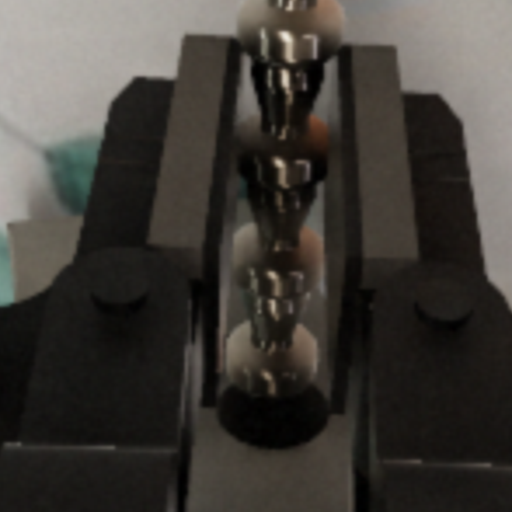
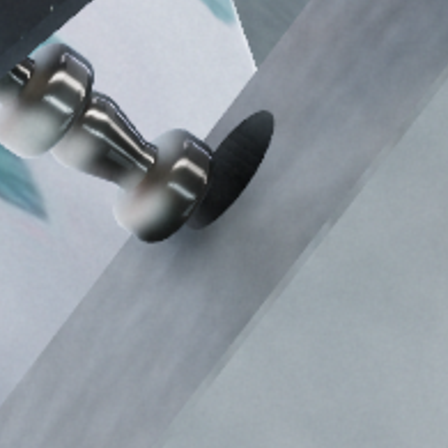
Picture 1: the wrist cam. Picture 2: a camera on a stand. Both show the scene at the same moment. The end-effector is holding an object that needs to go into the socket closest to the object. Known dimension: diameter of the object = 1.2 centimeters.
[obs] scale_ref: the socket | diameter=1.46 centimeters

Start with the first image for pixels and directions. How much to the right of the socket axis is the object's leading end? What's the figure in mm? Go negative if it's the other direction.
-0.6

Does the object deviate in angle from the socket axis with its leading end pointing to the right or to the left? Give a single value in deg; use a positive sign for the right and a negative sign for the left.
-1

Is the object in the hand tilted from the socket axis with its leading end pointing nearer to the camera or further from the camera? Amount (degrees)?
0°

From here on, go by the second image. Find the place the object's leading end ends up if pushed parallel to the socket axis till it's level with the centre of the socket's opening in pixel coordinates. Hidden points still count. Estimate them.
[196, 208]

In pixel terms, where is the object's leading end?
[185, 200]

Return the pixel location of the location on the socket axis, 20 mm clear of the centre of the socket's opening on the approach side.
[74, 62]

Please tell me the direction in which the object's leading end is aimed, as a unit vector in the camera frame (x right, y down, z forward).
[0.77, 0.55, 0.32]

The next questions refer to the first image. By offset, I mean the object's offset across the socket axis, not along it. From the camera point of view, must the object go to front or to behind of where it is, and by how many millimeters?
To front, 5.3 mm

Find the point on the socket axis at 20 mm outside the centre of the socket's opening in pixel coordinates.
[278, 283]

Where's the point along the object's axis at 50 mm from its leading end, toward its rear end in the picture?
[290, 26]

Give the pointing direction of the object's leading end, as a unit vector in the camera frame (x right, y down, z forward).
[-0.06, 0.83, 0.55]

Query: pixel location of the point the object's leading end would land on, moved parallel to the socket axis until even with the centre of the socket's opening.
[270, 382]

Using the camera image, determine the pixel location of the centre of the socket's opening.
[273, 409]

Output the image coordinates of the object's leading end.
[270, 373]

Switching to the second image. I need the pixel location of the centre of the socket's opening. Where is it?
[229, 169]

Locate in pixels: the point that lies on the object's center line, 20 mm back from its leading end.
[31, 92]

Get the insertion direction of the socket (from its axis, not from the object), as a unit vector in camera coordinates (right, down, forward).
[0.77, 0.54, 0.33]
